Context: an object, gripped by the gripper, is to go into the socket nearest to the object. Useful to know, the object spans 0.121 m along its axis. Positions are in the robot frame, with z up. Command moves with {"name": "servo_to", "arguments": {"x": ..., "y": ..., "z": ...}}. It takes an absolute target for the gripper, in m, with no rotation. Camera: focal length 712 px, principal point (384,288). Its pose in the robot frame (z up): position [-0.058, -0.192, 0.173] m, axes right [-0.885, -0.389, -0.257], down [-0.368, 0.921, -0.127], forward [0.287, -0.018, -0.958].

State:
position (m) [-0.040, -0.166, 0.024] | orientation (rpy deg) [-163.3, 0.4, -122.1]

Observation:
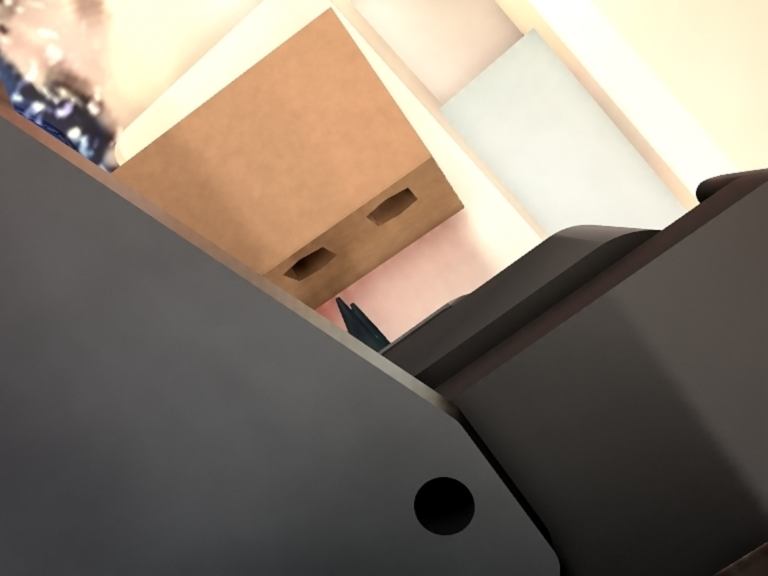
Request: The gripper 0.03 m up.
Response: {"name": "servo_to", "arguments": {"x": -0.040, "y": -0.166, "z": 0.054}}
